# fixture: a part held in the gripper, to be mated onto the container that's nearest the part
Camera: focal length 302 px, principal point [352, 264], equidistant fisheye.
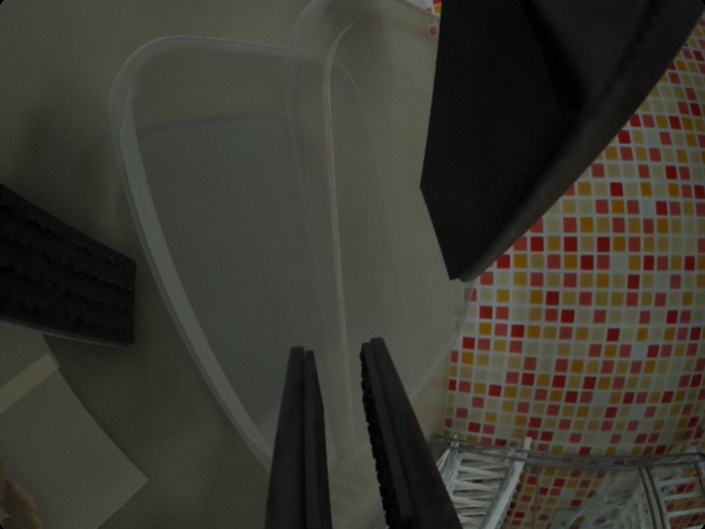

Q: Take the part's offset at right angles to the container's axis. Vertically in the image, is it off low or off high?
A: High
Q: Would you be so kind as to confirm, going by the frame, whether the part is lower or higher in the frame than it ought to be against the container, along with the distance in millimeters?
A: Higher, 0.6 mm
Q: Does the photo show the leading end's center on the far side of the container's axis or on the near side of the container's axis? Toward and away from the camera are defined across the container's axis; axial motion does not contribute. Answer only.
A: far side
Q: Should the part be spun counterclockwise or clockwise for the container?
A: Clockwise
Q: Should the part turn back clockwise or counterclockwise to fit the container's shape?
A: clockwise
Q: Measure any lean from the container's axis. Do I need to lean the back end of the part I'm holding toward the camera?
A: No.
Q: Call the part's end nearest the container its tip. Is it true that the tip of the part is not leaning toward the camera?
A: Yes
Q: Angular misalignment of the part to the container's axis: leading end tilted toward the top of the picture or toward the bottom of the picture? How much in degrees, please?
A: up, 18 degrees
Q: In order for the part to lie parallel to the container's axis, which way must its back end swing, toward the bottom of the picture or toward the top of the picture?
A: up
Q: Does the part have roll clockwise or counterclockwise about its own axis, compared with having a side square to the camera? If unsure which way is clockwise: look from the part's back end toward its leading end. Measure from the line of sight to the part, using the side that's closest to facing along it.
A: counterclockwise
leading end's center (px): [429, 266]
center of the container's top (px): [324, 266]
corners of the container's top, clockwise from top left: [103, 34], [354, 62], [410, 349], [301, 508]
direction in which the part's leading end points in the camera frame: [-0.76, -0.31, 0.56]
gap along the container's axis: 32.5 mm
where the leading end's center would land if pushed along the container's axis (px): [357, 265]
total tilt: 18 degrees
